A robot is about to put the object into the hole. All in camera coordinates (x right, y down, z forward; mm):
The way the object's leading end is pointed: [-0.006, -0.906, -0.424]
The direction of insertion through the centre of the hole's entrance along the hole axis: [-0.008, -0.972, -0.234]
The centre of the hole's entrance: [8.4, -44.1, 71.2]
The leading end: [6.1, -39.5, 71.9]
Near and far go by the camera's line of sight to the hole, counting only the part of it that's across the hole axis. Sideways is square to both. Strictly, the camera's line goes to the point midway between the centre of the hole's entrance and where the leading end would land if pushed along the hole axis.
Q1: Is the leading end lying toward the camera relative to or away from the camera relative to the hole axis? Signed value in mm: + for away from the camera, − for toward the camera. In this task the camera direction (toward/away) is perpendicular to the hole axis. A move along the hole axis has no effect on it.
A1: -1

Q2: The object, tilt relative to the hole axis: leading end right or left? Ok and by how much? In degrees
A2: 1.2 degrees right

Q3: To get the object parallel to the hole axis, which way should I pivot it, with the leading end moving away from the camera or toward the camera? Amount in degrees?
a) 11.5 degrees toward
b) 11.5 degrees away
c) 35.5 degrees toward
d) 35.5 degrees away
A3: b
